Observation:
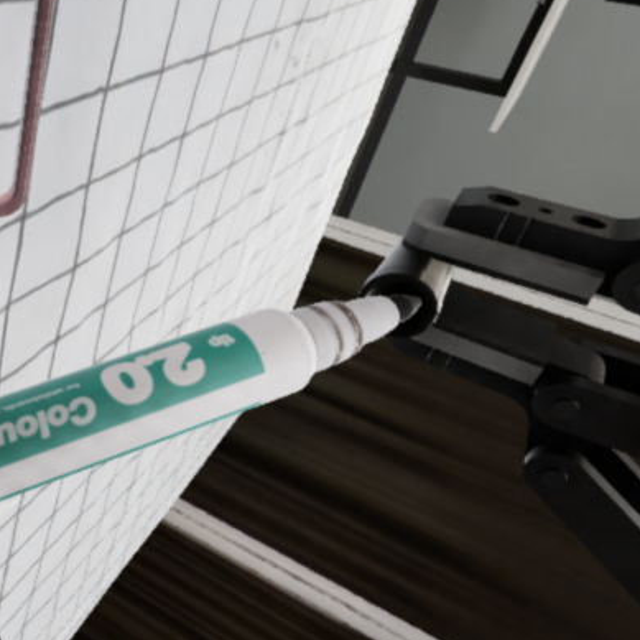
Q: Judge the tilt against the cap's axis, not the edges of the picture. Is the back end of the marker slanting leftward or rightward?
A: It slants leftward.
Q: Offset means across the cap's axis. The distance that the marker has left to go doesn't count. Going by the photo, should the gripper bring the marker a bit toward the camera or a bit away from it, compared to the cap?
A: A bit away from the camera, 15 mm.
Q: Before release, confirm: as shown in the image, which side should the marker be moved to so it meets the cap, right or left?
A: Left
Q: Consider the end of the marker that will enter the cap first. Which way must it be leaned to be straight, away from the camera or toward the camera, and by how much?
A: Away from the camera, 13°
